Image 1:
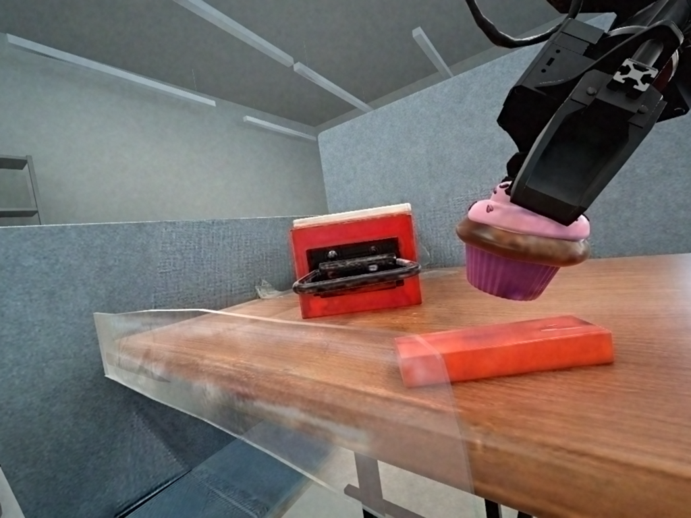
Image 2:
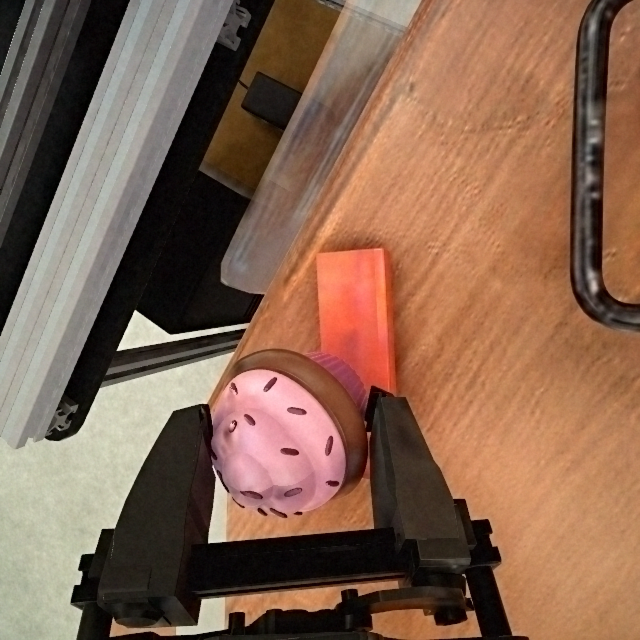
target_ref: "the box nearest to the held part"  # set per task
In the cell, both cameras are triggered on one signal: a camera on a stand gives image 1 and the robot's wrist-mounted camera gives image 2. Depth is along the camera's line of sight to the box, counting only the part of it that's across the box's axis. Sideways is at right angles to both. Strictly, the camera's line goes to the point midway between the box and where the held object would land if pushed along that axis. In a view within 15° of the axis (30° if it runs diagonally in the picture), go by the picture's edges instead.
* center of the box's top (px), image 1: (491, 334)
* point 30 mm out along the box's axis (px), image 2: (334, 380)
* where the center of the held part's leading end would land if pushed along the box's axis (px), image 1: (506, 335)
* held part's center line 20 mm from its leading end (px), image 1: (512, 246)

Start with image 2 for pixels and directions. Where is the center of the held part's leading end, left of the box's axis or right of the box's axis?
left

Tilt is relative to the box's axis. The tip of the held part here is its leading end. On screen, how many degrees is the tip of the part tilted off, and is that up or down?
15.5°, up

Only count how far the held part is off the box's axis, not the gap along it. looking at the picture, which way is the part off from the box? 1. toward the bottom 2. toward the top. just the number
1

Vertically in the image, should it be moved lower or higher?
Higher
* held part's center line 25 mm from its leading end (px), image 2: (290, 427)
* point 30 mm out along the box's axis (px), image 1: (484, 272)
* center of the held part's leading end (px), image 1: (501, 287)
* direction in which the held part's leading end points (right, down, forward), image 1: [-0.11, 0.95, 0.31]
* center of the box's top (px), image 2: (354, 366)
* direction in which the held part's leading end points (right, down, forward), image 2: [0.49, -0.32, 0.81]

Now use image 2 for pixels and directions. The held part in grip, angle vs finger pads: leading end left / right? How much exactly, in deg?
34.3 deg right
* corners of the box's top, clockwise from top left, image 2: (314, 252), (384, 246), (395, 482), (327, 477)
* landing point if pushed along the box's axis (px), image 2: (345, 378)

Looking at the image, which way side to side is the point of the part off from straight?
Right
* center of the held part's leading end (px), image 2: (329, 390)

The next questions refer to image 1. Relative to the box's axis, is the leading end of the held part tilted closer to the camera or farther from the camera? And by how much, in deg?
7.6 deg farther

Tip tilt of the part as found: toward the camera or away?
As found, the tip is tilted 7.6° away from the camera.
